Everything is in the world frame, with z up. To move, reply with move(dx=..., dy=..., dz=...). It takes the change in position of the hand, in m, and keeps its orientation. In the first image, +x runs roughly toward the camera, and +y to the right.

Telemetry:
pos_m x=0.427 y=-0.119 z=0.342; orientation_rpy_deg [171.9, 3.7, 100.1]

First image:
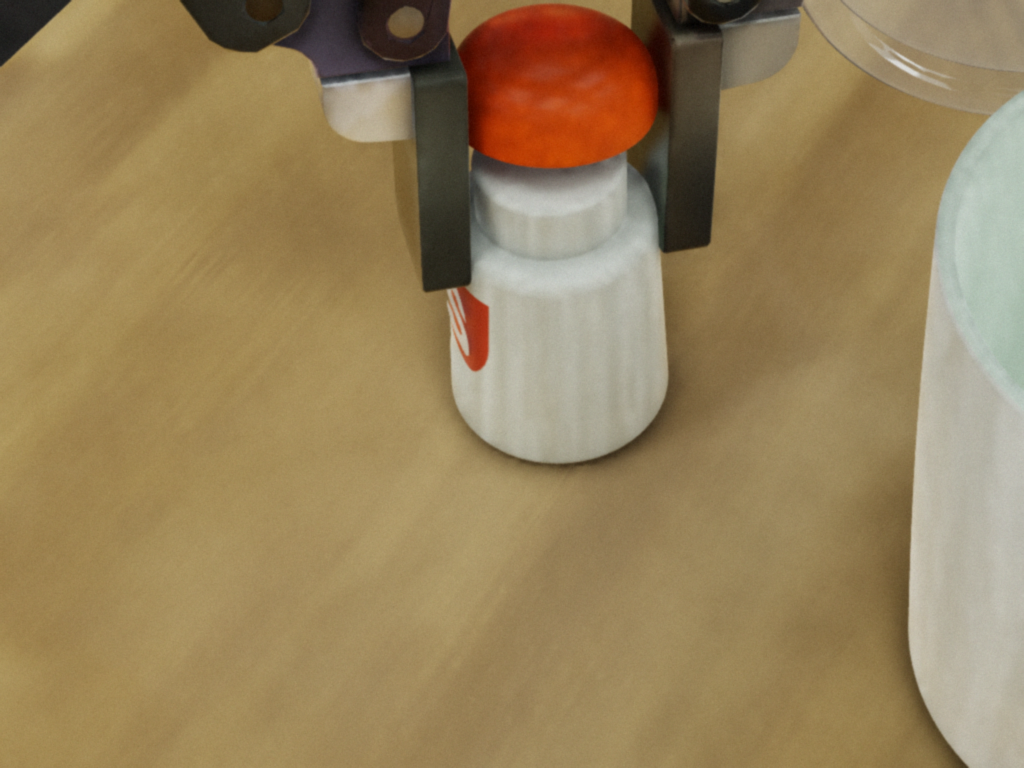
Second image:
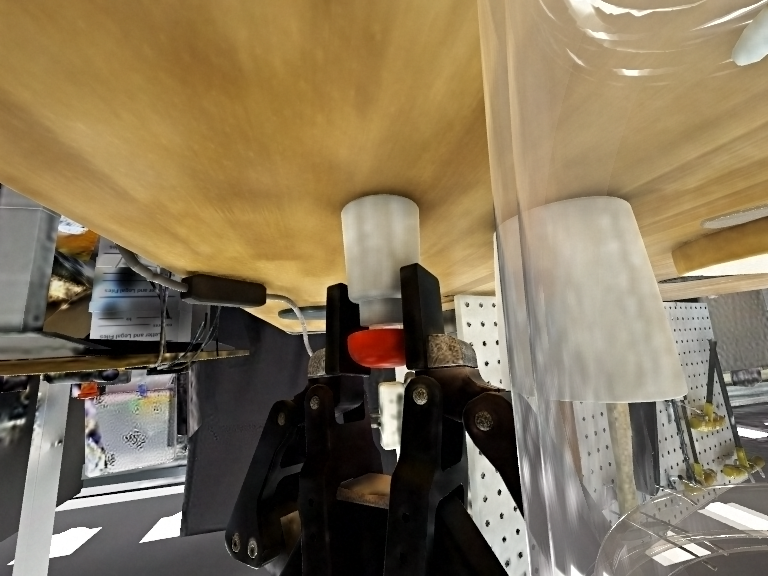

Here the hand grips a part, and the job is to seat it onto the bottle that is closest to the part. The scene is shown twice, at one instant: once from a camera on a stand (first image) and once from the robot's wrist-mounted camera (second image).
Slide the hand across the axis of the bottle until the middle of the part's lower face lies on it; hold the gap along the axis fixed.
move(dx=0.005, dy=-0.001, dz=0.000)
